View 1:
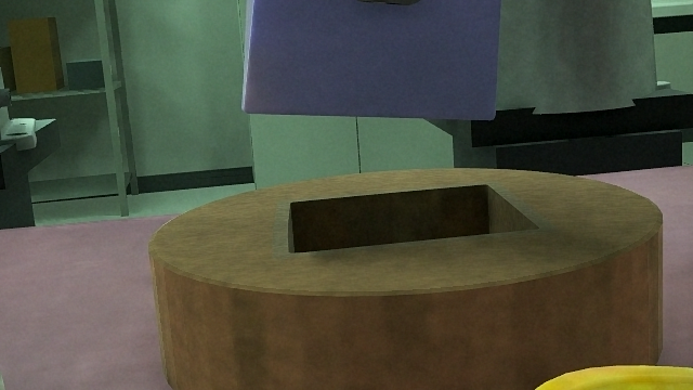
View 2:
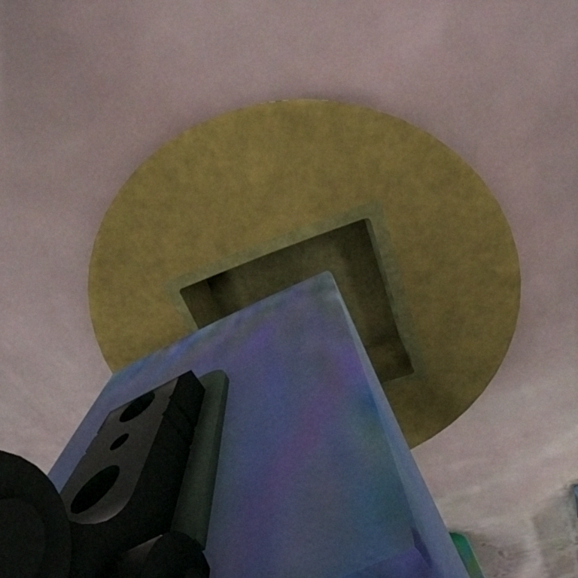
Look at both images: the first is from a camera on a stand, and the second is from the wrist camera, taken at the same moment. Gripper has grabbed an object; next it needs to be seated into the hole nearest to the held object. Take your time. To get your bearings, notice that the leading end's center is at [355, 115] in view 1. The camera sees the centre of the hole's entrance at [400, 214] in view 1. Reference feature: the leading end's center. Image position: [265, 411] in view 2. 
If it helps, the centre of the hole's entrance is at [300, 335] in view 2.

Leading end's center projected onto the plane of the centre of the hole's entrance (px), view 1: [362, 219]
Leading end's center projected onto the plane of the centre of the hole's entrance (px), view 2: [272, 347]
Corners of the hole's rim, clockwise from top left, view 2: [171, 286], [369, 216], [416, 377], [250, 422]
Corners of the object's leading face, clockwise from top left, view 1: [237, 110], [440, 116], [499, 120], [244, 113]
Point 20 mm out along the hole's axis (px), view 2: [301, 368]
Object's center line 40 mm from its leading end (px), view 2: [262, 533]
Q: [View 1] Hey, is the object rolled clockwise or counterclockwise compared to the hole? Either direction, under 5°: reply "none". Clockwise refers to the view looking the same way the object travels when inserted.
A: none
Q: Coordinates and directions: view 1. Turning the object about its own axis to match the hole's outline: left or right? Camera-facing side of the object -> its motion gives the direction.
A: Left
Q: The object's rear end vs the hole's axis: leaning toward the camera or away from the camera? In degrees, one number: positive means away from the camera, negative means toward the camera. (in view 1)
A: 6
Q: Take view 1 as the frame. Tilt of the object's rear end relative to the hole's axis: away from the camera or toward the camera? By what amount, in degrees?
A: Away, 6°
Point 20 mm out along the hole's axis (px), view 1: [396, 153]
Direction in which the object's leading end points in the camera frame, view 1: [-0.03, 0.99, 0.10]
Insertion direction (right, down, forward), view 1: [0.07, 0.98, 0.21]
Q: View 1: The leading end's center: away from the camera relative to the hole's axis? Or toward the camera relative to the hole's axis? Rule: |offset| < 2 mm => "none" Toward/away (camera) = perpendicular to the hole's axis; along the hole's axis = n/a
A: Toward
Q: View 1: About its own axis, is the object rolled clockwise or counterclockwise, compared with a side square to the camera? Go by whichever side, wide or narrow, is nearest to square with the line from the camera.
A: Counterclockwise
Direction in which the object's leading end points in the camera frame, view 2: [-0.04, -0.33, 0.94]
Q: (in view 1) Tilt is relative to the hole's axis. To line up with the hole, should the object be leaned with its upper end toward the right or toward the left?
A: Its upper end should be leaned toward the left.
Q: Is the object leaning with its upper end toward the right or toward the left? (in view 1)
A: Its upper end is leaning toward the right.
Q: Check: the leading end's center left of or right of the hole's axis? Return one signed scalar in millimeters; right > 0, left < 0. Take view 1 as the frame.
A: -12.2
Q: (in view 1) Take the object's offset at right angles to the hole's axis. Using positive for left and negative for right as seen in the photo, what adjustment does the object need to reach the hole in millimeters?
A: -12.2 mm
